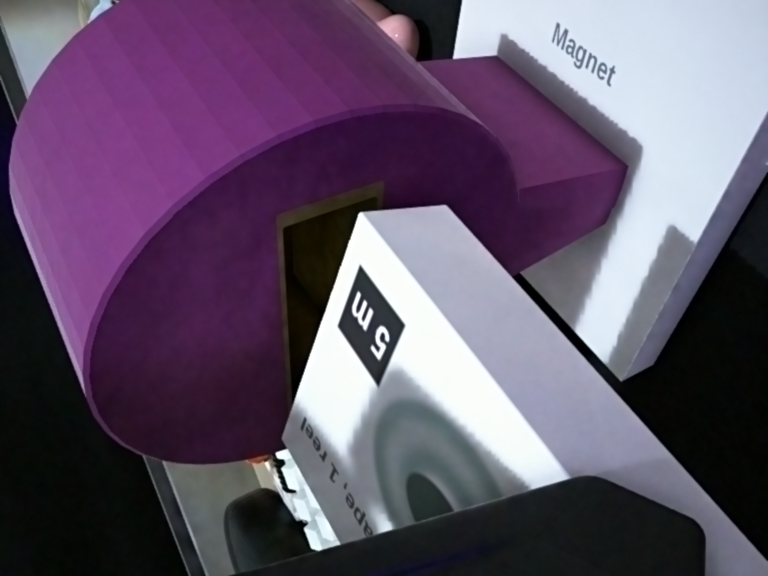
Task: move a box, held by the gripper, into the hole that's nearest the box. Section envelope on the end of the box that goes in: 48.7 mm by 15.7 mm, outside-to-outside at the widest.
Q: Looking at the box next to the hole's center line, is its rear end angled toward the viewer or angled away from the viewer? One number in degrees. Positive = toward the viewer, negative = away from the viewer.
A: 1

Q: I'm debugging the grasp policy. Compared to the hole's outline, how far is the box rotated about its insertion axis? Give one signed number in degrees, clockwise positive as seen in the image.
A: 17°

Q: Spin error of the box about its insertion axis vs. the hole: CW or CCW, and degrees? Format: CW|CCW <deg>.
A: CW 17

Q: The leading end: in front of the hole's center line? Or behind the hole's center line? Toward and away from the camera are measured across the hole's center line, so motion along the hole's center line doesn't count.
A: in front
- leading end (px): (354, 330)
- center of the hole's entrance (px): (329, 314)
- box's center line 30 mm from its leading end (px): (461, 483)
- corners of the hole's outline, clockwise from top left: (282, 227), (377, 194), (362, 375), (291, 407)
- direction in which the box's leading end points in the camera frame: [-0.50, -0.66, 0.55]
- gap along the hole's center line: 11.6 mm
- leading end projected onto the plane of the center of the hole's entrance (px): (321, 281)
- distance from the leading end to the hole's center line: 9.6 mm
